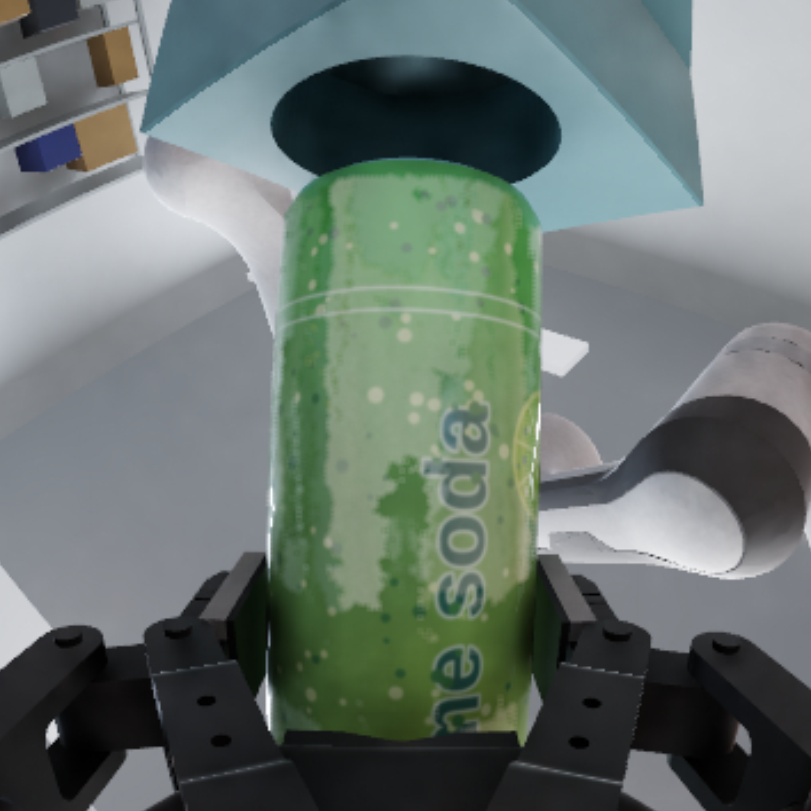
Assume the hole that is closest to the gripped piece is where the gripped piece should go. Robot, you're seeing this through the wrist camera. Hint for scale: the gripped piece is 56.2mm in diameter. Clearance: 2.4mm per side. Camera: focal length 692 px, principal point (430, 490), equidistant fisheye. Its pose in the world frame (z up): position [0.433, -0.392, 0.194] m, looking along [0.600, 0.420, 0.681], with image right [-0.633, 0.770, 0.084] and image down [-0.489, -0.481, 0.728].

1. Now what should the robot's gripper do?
Shift the gripped piece 11.5 mm to the near side. Then guide it straight in.
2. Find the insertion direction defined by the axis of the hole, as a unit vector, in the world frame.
[0.47, 0.52, -0.72]
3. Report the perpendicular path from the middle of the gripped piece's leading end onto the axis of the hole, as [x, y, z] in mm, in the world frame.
[-7.0, -4.6, -7.8]
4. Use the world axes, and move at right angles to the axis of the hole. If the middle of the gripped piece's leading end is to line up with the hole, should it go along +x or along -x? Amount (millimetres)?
-x, 7.0 mm
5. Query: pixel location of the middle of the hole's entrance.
(415, 138)
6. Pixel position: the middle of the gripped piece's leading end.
(413, 203)
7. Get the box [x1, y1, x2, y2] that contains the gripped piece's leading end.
[300, 152, 525, 241]
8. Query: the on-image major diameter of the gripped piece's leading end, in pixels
225 px
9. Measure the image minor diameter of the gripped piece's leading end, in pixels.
89 px
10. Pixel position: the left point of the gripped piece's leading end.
(301, 201)
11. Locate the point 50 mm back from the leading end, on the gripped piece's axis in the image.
(405, 426)
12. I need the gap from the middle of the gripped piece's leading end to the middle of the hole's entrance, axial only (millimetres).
10.5 mm
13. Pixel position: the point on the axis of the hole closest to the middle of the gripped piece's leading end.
(413, 181)
